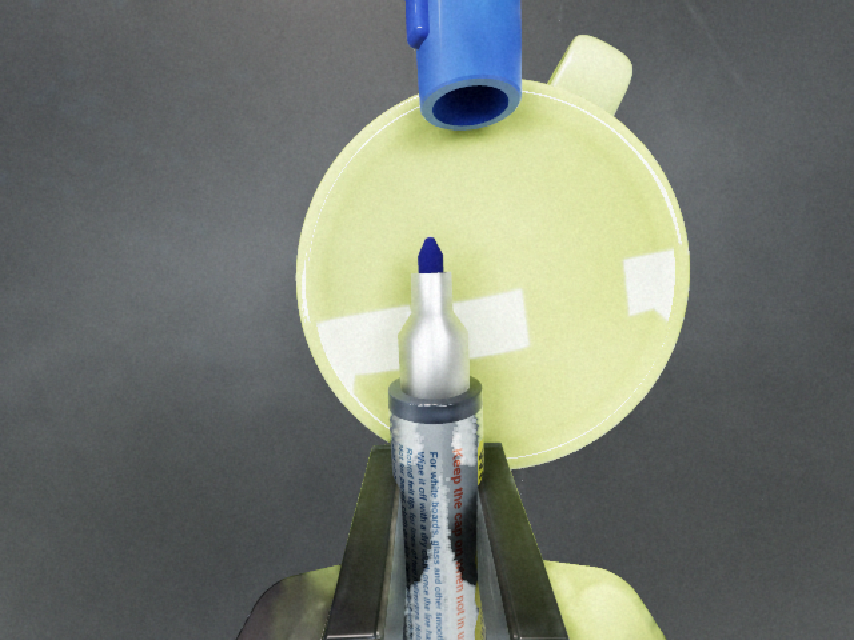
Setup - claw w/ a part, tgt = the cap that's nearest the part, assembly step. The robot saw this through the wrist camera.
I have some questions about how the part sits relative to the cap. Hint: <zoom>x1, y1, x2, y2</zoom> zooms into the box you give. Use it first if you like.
<zoom>200, 0, 700, 500</zoom>
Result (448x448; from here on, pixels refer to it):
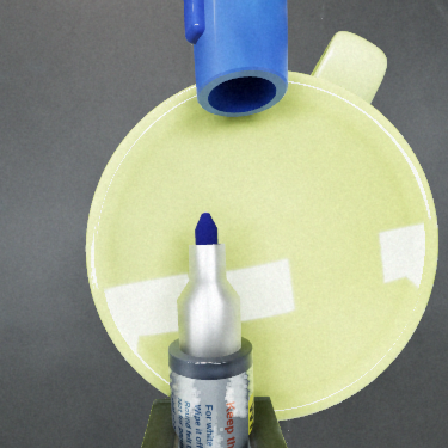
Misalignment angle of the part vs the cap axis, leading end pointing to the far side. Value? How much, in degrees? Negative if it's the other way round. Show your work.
If it were straight, the part would be seen about 82° from end-on
It's seen about 86° from end-on
Its rear end leans 86 - 82 = 4° to the far side, so its leading end points to the near side
Final answer: -4
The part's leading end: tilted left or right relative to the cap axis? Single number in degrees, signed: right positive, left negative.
+1
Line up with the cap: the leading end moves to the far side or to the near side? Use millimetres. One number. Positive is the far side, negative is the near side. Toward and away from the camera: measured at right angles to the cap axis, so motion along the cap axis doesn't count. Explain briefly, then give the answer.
Leading end at (205, 211), cap at (241, 96)
Gap along the axis ≈ 21.9 mm
Pushed straight in, it lands at (199, 93)
Its miss has a component of 7.8 px to the near side
Scale that way ≈ 2.76 px/mm
Offset = 7.8 / 2.76 = 2.8 mm
Final answer: +2.8
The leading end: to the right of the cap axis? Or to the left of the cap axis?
Left
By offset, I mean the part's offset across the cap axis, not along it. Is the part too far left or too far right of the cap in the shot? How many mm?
Left, 8.0 mm
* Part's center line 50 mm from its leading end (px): (213, 441)
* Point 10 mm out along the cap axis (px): (243, 149)
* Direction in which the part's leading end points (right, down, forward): [-0.04, -0.98, -0.17]
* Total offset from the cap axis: 8.5 mm
